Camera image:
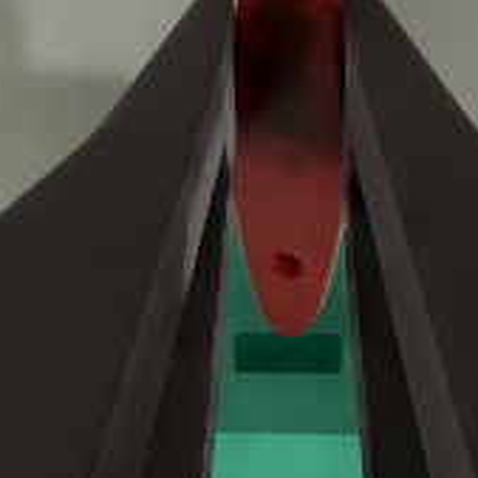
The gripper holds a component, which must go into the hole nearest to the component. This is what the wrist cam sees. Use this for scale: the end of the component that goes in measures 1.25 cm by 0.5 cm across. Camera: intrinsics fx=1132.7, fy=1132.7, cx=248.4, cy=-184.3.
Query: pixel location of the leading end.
(291, 321)

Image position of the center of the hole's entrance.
(287, 352)

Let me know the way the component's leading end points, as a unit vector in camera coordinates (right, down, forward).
[0.02, 0.83, 0.55]

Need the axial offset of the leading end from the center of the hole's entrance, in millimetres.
2.6 mm

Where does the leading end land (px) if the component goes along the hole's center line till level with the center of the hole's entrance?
(291, 336)

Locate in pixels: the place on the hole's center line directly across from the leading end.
(287, 337)

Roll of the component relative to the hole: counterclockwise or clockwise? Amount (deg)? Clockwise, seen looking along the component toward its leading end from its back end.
Clockwise, 14.1°

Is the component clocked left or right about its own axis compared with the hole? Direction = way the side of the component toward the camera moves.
Left

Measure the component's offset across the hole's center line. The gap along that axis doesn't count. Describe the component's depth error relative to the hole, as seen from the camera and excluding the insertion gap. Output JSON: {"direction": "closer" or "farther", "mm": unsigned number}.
{"direction": "farther", "mm": 2.2}

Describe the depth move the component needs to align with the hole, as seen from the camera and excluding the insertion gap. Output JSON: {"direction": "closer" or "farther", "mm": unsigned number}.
{"direction": "closer", "mm": 2.2}

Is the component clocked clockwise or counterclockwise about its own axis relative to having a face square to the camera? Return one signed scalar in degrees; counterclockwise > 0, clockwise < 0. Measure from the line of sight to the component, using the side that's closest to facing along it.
-13.9

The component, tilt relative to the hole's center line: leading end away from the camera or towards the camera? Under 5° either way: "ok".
Away

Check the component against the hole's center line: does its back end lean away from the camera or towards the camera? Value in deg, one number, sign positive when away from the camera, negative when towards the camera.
-8.3

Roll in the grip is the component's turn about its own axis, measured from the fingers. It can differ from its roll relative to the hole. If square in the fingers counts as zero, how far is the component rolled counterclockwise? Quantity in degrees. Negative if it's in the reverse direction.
-13.5

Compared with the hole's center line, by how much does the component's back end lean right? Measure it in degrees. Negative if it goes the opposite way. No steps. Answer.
-0.4
